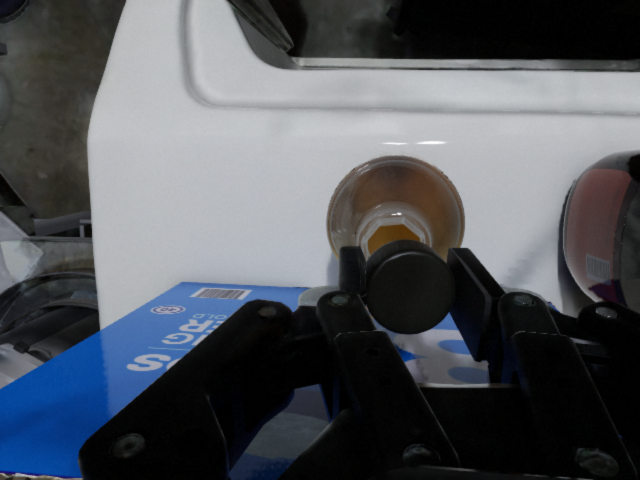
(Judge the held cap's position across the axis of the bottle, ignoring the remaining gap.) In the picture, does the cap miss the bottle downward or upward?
It misses downward in the picture.

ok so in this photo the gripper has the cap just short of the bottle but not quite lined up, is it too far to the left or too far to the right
too far to the right

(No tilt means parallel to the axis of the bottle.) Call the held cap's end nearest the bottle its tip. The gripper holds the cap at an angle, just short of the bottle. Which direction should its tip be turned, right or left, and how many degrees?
Right, 9.5 degrees

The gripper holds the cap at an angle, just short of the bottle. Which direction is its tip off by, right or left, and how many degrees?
Left, 9.5 degrees
